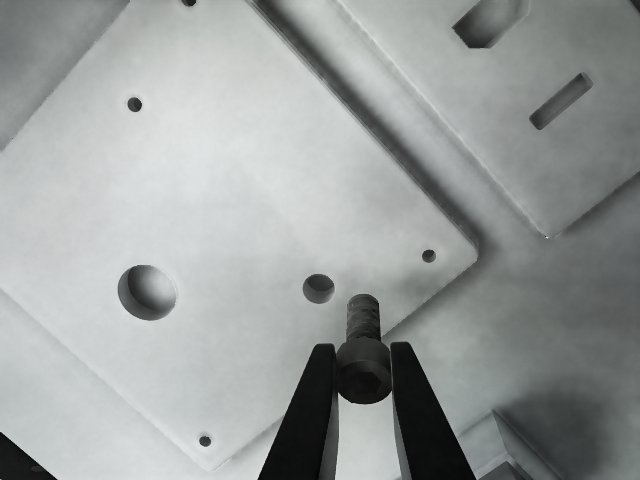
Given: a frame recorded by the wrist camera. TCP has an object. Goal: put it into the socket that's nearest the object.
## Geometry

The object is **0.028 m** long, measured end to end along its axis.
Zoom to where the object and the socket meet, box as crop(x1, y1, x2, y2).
crop(260, 220, 470, 430)
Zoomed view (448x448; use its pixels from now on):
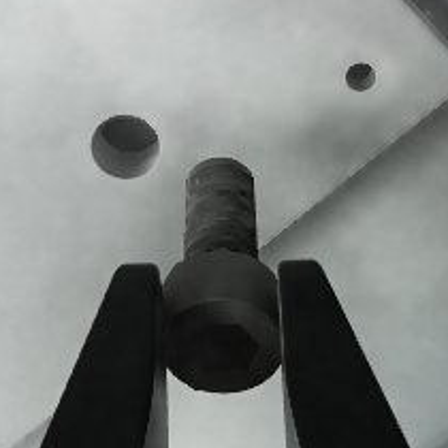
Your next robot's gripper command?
Tilt the object's rear end 2° left and 12° closer to the camera, pivoting on its leading end. Shift the object 1.22 cm left and 0.27 cm farther from the camera. Then push it straight in.
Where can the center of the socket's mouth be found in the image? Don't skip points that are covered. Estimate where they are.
(125, 147)
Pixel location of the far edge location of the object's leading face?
(215, 209)
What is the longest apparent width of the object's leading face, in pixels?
68 px
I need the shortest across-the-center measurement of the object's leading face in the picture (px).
55 px
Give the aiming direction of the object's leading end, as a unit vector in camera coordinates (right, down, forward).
[0.06, -0.49, 0.87]
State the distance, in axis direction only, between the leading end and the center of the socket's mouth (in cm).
1.42 cm
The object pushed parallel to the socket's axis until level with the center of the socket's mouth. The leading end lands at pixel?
(220, 138)
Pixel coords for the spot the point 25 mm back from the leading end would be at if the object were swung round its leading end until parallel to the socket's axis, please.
(218, 281)
